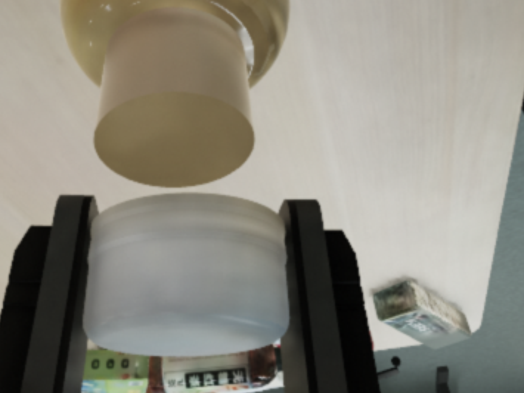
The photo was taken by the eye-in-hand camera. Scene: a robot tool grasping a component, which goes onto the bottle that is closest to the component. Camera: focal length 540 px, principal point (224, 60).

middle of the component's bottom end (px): (188, 231)
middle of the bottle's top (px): (175, 144)
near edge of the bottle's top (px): (174, 91)
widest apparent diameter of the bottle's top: 162 px
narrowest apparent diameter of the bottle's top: 96 px
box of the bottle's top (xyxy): [93, 91, 255, 187]
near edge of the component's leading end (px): (189, 191)
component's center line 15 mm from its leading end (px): (187, 306)
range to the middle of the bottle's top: 12.1 cm
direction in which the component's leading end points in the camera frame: [-0.03, -0.80, 0.60]
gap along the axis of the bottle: 15.3 mm
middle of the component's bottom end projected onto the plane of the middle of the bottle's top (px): (188, 170)

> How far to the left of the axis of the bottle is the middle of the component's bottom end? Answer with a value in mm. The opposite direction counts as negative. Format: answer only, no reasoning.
-3.0

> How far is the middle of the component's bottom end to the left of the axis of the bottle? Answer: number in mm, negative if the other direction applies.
-3.0

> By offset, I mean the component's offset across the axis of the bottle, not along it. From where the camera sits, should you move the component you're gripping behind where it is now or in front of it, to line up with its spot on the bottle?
In front

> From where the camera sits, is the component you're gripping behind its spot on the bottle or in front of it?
Behind

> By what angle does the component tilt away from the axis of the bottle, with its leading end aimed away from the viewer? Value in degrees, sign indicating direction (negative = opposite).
-8

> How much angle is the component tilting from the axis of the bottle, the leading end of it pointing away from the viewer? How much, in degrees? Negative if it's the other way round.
-8

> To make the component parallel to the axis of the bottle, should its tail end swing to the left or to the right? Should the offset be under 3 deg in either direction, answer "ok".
ok
